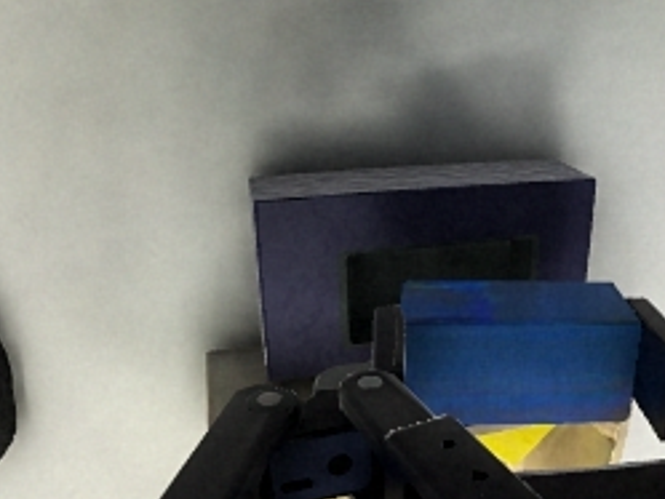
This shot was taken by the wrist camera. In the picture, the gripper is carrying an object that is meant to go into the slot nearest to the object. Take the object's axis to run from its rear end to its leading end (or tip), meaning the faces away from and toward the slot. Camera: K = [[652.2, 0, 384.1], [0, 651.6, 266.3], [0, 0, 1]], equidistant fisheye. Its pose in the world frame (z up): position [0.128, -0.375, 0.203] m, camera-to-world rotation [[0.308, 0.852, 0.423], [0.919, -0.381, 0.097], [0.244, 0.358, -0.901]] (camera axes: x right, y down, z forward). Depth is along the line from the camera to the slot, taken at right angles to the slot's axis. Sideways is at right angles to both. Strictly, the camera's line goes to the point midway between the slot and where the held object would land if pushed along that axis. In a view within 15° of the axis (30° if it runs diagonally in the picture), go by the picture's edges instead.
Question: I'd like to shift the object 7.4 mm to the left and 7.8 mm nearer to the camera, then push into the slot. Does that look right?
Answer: Not yet. Tilt the object's rear end 12 degrees to the right and 13 degrees further from the camera, pivoting on its leading end. Then make that move, and push it straight in.
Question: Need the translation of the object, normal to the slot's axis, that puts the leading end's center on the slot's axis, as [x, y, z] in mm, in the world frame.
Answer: [-4.7, -9.7, 0.0]
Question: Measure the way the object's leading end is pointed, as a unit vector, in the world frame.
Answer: [0.12, 0.27, -0.95]
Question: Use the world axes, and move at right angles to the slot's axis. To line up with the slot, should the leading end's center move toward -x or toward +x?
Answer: -x
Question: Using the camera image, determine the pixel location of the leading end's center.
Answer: x=508, y=328
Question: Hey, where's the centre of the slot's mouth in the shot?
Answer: x=442, y=291
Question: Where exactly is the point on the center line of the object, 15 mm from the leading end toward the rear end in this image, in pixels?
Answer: x=515, y=353
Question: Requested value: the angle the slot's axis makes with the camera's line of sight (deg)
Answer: 30
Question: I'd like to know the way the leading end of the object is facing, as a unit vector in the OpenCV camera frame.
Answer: [0.06, -0.34, 0.94]
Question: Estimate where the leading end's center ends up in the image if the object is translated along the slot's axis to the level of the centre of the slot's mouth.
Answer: x=474, y=291
